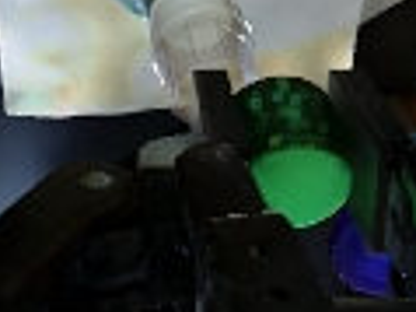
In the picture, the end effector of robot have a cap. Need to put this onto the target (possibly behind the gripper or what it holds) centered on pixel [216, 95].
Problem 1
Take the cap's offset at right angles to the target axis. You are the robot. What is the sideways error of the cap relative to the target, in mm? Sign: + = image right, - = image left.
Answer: +11 mm

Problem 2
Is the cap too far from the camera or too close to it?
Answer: Too far from the camera, by 4 mm.

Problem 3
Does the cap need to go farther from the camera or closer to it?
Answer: Closer to the camera, by 4 mm.

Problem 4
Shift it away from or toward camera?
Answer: Toward
